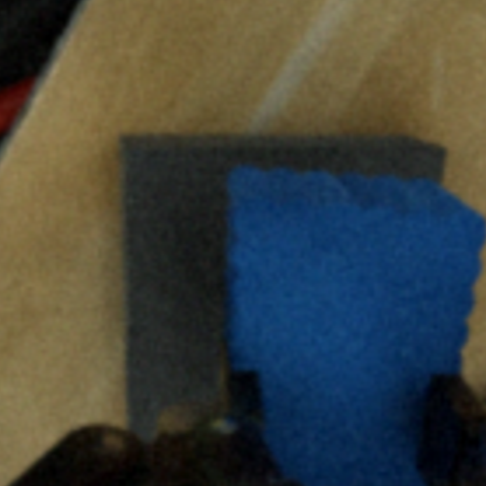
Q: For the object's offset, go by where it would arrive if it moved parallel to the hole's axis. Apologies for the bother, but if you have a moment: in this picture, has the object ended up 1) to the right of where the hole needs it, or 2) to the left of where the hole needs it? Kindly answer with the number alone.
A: 2
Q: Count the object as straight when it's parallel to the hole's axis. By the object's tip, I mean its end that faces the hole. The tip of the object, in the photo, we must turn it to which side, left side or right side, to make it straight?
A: left
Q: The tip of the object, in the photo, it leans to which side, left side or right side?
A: right
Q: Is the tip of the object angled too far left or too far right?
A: Too far right
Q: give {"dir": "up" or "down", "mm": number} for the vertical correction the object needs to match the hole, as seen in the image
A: {"dir": "down", "mm": 14.8}
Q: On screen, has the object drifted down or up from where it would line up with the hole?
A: Up
